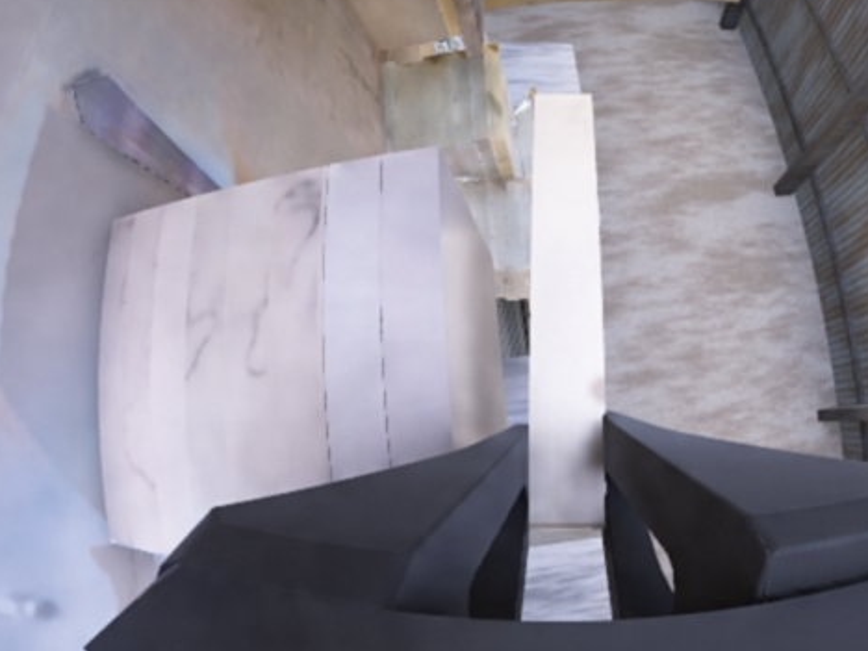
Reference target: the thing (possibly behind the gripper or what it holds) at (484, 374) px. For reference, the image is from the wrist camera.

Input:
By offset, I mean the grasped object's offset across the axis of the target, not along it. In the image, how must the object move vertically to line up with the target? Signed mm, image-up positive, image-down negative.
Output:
-7.1 mm
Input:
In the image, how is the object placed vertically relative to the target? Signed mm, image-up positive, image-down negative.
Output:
+7.1 mm
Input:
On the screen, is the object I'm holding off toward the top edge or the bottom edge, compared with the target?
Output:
top
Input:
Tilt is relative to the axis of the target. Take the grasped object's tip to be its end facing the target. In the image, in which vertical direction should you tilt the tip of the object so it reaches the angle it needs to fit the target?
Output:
Down
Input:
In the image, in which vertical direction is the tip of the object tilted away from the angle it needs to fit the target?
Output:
Up
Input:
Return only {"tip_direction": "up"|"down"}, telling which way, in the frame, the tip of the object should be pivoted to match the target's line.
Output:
{"tip_direction": "down"}
